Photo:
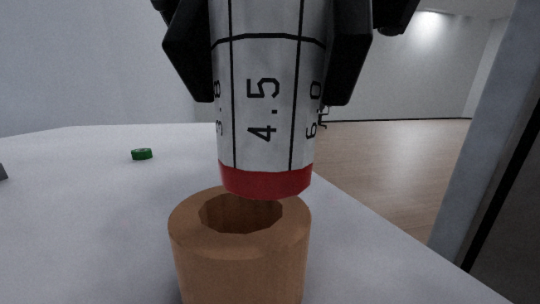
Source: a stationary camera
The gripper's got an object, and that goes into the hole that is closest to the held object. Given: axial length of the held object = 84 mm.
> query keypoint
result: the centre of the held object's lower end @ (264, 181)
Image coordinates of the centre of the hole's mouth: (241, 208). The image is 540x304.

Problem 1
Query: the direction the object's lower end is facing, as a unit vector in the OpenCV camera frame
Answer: [-0.02, 0.93, 0.36]

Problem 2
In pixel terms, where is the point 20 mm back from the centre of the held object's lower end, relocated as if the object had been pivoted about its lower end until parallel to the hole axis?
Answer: (265, 122)

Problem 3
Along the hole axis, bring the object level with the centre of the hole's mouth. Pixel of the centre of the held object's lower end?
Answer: (264, 217)

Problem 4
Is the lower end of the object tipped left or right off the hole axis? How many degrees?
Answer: 1 degree left

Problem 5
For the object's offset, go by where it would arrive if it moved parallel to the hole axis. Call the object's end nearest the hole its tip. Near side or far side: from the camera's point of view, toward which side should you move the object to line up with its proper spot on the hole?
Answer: Far side

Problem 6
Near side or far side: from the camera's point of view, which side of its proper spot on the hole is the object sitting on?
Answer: Near side

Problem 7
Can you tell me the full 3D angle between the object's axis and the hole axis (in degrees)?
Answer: 1
